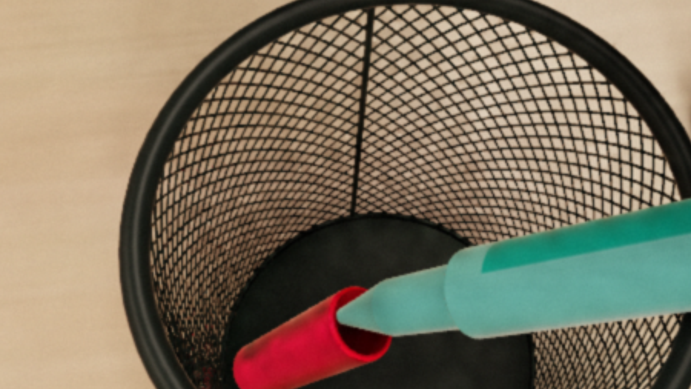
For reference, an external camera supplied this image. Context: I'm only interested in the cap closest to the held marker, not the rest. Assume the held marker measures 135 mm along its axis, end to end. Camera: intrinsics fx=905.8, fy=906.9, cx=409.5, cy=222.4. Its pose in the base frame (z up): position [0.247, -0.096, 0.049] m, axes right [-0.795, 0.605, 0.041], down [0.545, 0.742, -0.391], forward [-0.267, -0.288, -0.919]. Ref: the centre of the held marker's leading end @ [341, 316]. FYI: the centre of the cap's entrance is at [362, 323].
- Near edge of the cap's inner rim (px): [339, 334]
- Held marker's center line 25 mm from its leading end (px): [431, 300]
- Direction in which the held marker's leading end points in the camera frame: [-0.71, 0.19, 0.68]
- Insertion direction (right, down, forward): [-0.63, 0.35, 0.70]
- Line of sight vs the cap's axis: 40.3°
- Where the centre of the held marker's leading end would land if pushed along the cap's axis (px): [331, 321]
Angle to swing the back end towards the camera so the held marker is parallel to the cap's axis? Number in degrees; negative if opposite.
1.6
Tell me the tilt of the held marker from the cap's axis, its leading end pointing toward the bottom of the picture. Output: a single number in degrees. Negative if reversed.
-10.4
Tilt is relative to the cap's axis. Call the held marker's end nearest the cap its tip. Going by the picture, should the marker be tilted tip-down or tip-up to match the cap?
tip-down
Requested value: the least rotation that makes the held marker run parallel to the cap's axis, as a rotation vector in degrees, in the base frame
[9, 1, 5]
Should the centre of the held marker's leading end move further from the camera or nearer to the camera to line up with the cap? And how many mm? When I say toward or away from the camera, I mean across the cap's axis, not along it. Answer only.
Further, 7.4 mm
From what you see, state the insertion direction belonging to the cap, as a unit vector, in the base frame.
[0.50, -0.32, -0.80]
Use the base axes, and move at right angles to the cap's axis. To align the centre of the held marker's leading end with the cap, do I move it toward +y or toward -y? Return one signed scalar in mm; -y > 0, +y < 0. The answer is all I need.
-3.0
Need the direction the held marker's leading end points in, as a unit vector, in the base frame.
[0.48, -0.49, -0.73]
